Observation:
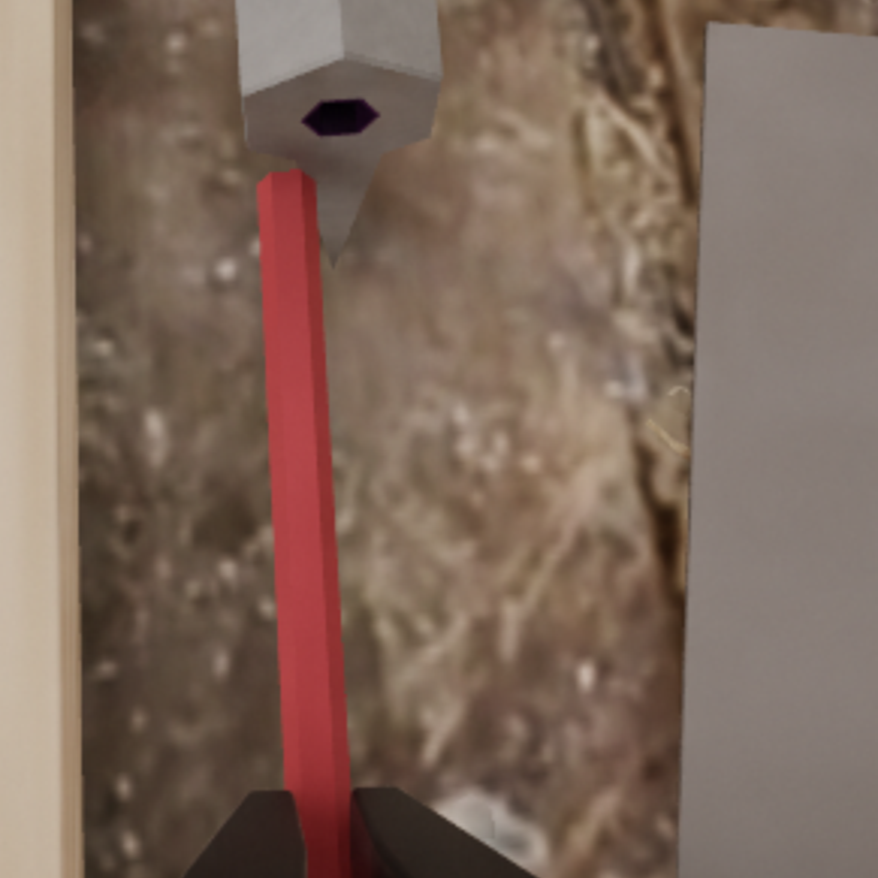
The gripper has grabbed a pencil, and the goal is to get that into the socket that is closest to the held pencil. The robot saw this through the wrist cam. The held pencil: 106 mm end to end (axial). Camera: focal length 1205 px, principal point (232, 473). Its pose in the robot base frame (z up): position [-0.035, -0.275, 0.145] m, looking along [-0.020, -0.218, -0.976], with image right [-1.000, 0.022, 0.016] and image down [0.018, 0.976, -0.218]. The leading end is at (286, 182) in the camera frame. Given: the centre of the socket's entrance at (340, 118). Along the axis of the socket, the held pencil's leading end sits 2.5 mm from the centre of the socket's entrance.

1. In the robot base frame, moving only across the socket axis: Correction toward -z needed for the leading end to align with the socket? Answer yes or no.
No

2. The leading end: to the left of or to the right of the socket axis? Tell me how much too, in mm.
Left, 5.8 mm

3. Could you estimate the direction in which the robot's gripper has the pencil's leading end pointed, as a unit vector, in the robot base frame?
[0.02, -1.00, -0.01]

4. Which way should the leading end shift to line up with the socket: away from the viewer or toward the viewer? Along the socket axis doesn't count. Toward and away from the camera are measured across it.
Toward

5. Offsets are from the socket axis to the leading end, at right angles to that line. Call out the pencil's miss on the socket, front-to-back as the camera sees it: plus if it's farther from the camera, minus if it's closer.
+7.6 mm

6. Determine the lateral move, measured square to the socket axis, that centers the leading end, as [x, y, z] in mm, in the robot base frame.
[-4.9, -0.1, 8.2]

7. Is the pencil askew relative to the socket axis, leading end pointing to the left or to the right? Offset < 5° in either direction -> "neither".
neither

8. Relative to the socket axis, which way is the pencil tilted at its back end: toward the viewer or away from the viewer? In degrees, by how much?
Toward, 0.9°

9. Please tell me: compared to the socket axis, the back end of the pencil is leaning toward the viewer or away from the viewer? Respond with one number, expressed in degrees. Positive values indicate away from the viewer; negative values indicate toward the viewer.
-0.9

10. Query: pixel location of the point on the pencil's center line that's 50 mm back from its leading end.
(311, 673)

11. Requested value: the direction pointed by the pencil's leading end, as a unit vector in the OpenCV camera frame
[-0.04, -0.97, 0.23]

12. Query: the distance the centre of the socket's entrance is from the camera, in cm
12.2 cm

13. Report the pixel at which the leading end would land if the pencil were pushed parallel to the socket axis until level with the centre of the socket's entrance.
(284, 159)

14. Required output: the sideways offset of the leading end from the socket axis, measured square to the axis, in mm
9.6 mm
